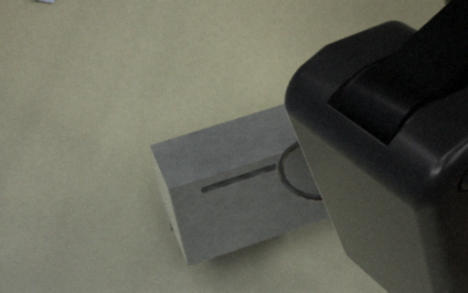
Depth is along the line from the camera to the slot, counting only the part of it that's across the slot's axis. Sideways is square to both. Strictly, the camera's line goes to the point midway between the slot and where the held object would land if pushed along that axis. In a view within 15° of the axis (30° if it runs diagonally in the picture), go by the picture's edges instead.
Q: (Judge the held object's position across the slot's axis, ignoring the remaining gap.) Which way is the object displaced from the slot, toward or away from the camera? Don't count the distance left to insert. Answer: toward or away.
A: toward
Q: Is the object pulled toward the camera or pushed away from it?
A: pulled
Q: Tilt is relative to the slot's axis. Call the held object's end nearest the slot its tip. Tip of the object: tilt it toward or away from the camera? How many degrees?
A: Away, 18°
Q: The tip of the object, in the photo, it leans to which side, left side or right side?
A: left
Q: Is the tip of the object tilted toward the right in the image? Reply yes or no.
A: no
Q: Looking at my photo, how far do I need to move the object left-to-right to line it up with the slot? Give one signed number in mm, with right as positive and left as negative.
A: -19.0 mm
